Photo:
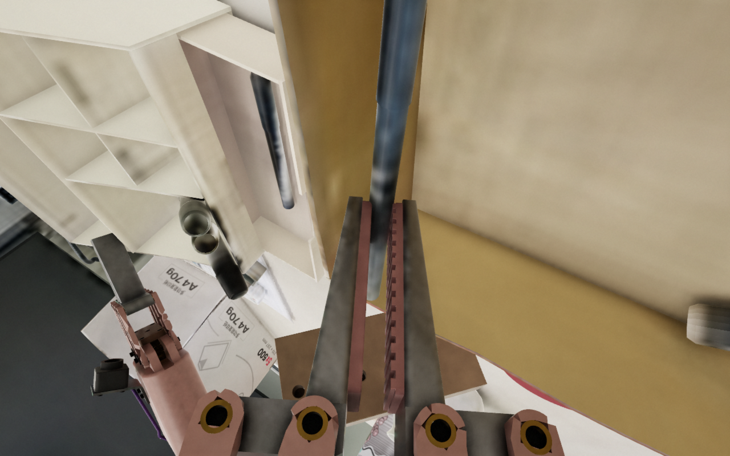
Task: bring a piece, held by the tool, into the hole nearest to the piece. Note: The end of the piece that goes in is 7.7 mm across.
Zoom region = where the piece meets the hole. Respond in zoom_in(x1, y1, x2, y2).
zoom_in(280, 240, 480, 440)
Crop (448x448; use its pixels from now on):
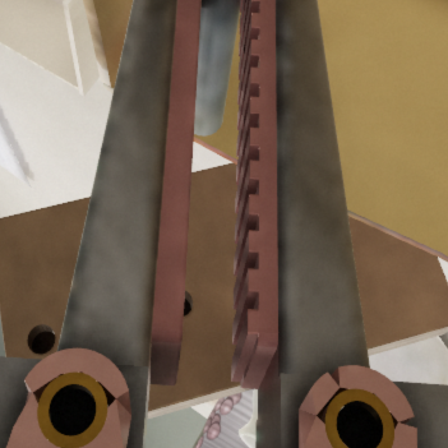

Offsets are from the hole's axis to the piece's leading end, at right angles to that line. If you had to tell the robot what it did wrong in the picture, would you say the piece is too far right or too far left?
I'd say it's too far right.

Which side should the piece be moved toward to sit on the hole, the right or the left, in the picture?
left

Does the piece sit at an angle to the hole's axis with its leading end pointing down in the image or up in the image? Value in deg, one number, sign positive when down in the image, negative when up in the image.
7

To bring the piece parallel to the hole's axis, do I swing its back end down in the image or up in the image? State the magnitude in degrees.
7° down

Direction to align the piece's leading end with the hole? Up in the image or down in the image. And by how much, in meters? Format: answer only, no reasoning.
0.0090 m down

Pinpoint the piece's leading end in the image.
(202, 120)

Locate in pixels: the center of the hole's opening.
(179, 302)

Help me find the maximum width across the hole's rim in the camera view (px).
29

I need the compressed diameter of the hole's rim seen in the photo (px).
27

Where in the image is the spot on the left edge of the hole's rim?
(165, 302)

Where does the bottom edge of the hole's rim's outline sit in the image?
(179, 317)

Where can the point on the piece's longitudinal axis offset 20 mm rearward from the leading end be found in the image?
(209, 63)

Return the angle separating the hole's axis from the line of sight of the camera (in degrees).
11

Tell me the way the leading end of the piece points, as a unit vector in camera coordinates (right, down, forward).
[-0.05, 0.63, 0.77]

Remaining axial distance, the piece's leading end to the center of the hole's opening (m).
Hard to tell from nearly end-on: roughly 0.1090 to 0.1380 m. A side view would help.

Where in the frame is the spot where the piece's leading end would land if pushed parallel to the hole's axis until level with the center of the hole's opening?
(181, 273)

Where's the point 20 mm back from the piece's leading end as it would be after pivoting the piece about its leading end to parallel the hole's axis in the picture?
(208, 76)
